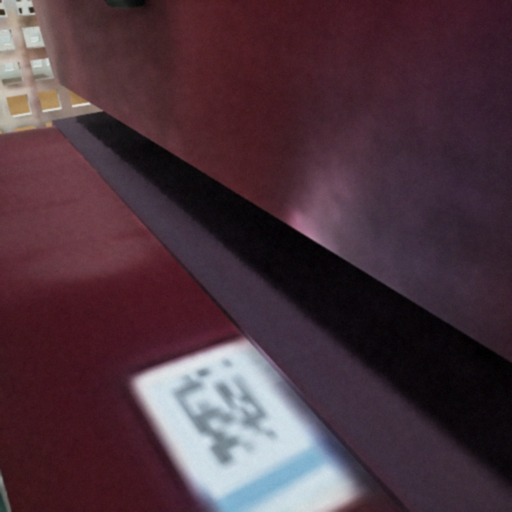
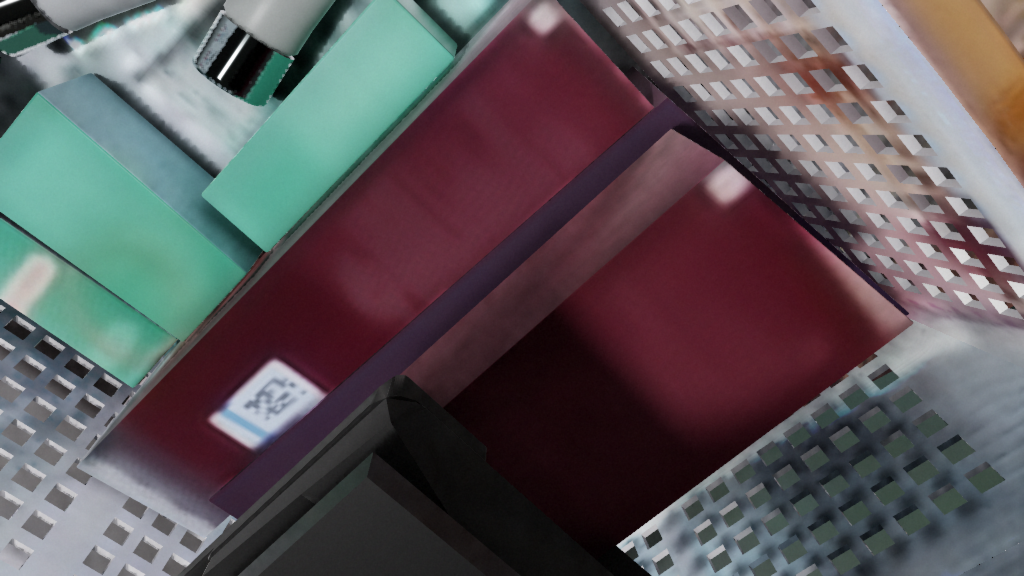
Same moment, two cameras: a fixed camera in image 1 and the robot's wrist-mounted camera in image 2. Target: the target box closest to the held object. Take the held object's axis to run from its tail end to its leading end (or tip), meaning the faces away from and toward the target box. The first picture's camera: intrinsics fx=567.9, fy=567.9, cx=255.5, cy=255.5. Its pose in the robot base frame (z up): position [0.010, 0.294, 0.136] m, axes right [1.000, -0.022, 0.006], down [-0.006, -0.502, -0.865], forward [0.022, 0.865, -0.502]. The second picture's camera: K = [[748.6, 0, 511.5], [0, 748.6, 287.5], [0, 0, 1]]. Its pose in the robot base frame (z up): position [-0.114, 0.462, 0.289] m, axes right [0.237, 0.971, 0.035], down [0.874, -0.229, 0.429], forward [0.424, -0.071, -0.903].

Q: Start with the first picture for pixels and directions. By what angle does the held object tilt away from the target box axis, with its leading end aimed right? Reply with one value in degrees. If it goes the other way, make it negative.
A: 7

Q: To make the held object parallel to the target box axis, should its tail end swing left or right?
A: Right

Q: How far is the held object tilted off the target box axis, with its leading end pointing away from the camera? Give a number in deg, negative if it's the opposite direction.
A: 1

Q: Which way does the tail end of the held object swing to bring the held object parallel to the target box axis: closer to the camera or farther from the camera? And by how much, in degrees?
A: 1° farther

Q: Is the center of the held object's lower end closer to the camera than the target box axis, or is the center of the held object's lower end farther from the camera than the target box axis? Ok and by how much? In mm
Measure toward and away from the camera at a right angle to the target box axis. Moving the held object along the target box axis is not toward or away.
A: 1.9 mm closer

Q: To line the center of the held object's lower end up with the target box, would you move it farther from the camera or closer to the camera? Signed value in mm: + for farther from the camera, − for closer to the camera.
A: 1.9

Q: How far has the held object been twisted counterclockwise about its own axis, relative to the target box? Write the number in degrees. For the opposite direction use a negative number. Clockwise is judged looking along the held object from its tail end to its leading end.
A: 1

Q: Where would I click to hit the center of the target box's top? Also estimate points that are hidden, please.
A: [254, 206]

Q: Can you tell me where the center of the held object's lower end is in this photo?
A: [276, 118]

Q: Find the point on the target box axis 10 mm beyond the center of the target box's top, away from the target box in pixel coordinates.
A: [254, 169]

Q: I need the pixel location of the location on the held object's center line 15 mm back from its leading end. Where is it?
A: [269, 52]

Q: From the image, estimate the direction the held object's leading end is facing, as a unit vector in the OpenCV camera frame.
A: [0.12, 0.85, 0.51]

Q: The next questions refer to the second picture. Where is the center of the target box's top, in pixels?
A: [478, 369]

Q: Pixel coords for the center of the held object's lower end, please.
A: [475, 424]

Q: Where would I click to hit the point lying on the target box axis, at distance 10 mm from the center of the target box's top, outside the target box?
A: [478, 385]

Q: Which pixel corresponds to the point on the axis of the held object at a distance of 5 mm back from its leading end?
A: [475, 432]

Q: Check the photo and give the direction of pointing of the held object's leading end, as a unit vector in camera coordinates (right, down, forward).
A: [0.00, -0.32, 0.95]

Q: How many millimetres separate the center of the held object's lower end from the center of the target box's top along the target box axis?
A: 23.5 mm

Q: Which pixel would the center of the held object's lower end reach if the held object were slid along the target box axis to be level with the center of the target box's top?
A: [476, 382]

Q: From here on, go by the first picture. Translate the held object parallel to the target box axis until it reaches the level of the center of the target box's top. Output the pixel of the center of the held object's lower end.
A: [273, 209]

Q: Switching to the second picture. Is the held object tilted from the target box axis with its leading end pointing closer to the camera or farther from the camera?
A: Farther

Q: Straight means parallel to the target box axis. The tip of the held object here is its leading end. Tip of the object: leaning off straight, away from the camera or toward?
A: Away

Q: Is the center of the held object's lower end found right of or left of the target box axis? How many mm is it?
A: 0.7 mm left

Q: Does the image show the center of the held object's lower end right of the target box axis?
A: No
